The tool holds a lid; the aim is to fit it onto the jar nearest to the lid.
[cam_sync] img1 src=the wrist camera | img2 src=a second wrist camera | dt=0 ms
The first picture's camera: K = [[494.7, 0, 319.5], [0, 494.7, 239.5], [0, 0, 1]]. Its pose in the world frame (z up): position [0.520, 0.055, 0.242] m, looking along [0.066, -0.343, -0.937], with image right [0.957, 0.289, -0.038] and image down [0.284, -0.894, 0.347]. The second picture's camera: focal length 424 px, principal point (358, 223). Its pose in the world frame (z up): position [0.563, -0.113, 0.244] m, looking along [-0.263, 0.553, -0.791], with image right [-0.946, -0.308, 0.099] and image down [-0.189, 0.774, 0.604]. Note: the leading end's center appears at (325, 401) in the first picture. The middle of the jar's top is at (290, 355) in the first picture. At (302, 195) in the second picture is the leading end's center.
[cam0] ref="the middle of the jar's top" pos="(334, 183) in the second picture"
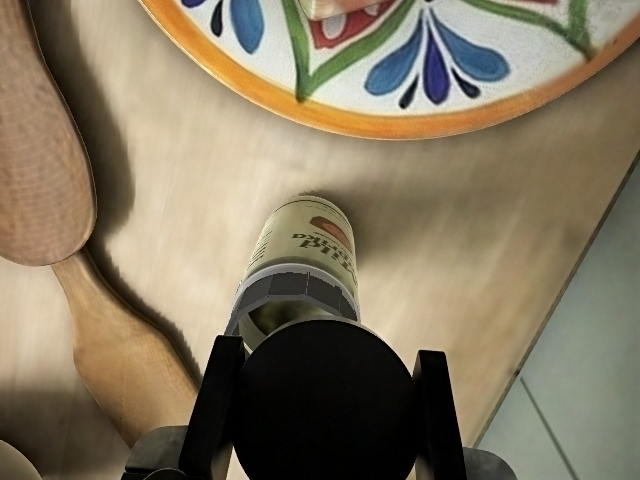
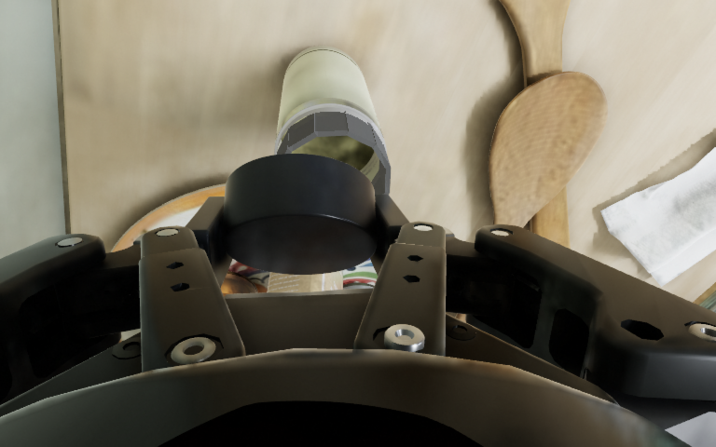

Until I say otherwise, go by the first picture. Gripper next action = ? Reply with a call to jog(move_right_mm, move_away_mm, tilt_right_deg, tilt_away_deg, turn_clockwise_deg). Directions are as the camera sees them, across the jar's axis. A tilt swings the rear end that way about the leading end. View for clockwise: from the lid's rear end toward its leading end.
jog(-12.0, -3.9, 1, 27, 0)
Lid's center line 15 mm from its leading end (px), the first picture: (325, 413)
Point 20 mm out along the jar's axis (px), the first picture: (283, 396)
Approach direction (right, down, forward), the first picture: [0.04, -0.35, 0.94]
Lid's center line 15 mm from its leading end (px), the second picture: (301, 236)
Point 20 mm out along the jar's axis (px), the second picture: (337, 215)
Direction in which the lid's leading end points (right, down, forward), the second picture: [-0.05, -0.90, 0.43]
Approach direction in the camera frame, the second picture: [-0.10, -0.60, 0.79]
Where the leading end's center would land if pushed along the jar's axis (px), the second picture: (302, 173)
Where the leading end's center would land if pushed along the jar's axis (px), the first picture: (326, 370)

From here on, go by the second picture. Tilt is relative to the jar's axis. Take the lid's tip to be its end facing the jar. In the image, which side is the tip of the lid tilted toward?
Right

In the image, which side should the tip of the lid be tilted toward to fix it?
Left
